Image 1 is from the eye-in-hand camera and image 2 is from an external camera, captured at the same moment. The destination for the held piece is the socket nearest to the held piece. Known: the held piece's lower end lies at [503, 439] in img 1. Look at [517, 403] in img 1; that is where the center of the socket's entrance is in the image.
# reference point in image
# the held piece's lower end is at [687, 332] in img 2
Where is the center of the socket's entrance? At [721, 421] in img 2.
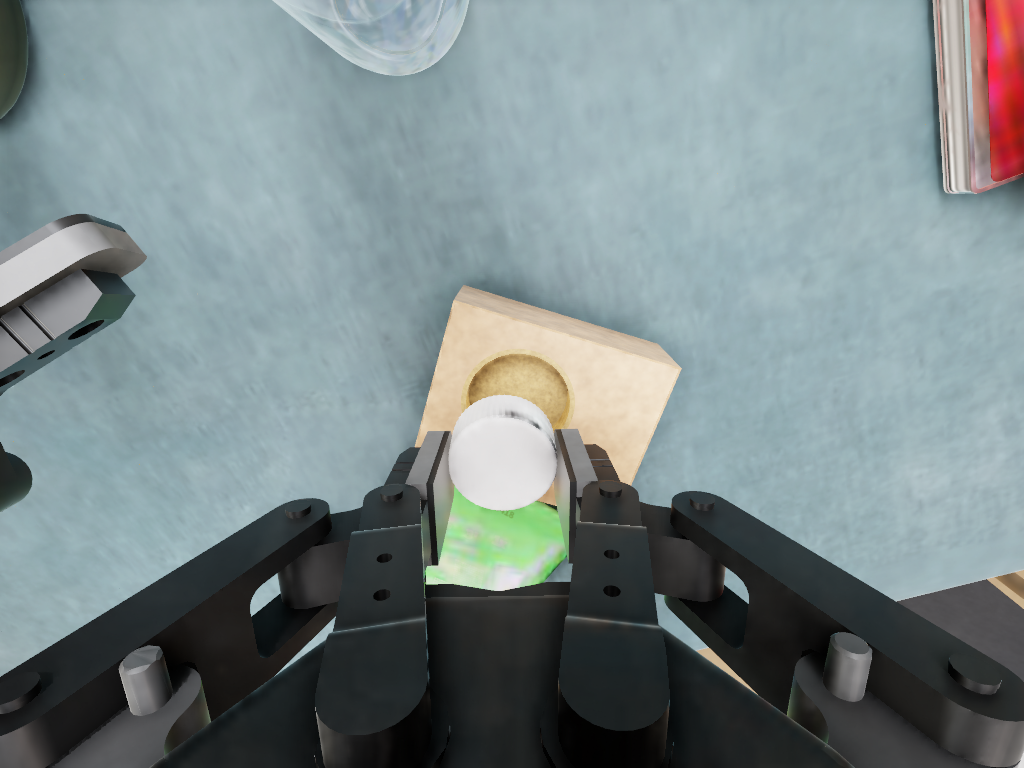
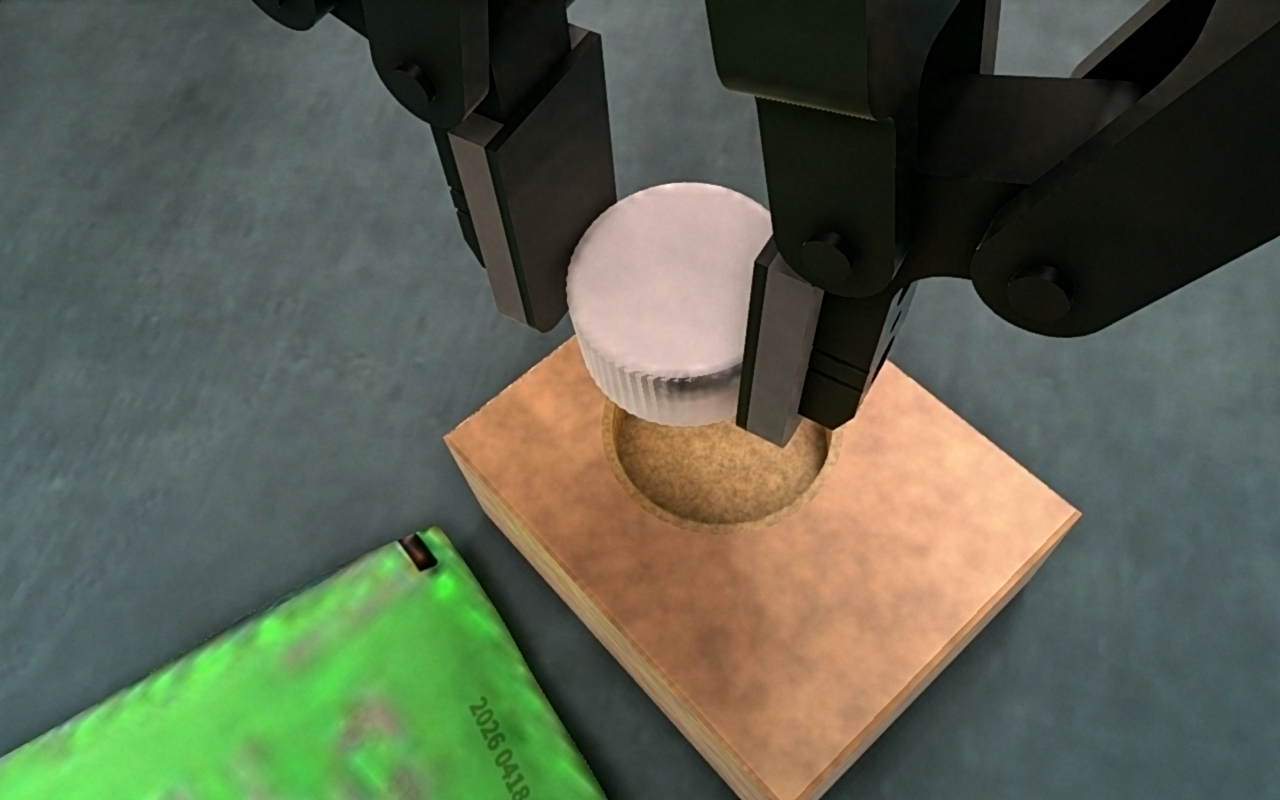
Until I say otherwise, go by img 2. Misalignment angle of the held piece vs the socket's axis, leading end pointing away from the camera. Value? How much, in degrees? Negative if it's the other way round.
3
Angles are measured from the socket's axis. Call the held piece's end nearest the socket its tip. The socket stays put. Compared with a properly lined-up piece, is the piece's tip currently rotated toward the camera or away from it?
The tip is rotated 3° away from the camera.
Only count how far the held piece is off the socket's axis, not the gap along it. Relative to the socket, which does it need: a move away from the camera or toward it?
toward
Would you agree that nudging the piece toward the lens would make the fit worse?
No
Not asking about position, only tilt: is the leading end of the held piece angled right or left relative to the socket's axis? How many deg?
right, 1°
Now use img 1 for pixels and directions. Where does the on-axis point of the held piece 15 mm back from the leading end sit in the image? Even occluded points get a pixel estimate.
[503, 464]
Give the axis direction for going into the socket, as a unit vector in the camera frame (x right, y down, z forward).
[0.01, -0.33, 0.94]
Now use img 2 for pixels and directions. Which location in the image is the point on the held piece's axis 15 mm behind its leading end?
[682, 277]
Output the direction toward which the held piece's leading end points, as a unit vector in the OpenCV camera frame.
[0.09, 0.43, 0.90]
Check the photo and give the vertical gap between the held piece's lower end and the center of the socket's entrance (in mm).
27 mm
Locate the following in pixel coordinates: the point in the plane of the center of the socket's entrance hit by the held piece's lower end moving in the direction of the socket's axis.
[693, 417]
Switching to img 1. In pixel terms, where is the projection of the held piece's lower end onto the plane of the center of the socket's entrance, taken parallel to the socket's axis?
[505, 407]
